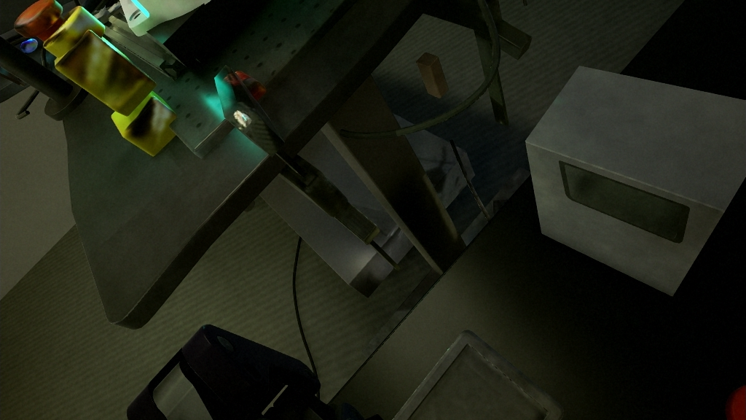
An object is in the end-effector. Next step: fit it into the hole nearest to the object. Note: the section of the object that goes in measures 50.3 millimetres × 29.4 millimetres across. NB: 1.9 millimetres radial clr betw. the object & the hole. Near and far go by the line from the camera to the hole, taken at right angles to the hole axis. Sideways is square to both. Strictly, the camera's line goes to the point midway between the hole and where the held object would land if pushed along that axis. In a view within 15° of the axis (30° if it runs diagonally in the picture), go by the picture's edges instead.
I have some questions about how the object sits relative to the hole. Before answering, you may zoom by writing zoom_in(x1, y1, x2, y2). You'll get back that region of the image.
zoom_in(376, 50, 746, 420)
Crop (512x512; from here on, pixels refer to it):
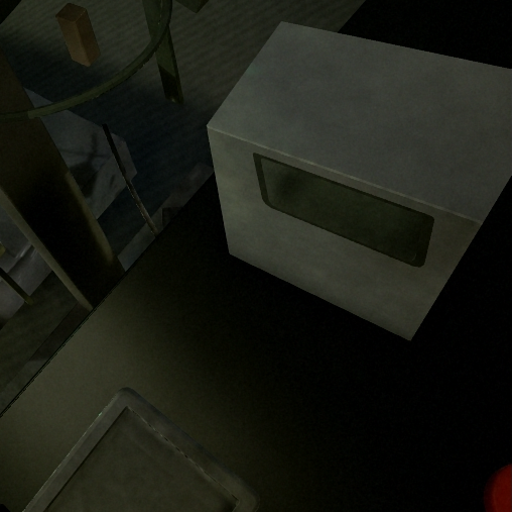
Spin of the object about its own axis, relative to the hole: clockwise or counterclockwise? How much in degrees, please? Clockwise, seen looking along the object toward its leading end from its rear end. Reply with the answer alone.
Clockwise, 14 deg
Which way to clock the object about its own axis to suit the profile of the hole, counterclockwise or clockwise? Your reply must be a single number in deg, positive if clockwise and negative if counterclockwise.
-14
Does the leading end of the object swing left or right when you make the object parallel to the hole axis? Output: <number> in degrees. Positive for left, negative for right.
4
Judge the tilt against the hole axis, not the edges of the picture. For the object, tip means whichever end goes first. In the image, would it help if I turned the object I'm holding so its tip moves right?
No
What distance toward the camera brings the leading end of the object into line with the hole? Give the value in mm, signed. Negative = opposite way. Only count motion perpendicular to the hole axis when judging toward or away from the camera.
-8.6
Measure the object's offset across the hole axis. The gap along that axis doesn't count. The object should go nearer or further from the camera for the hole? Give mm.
Further, 8.6 mm.
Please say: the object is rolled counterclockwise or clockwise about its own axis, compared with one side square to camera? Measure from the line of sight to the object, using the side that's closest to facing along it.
Clockwise
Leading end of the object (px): (190, 438)
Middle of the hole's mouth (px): (335, 209)
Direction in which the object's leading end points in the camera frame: [0.64, -0.76, 0.11]
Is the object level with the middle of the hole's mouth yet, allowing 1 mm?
No
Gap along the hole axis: 96.2 mm
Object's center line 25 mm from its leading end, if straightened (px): (146, 506)
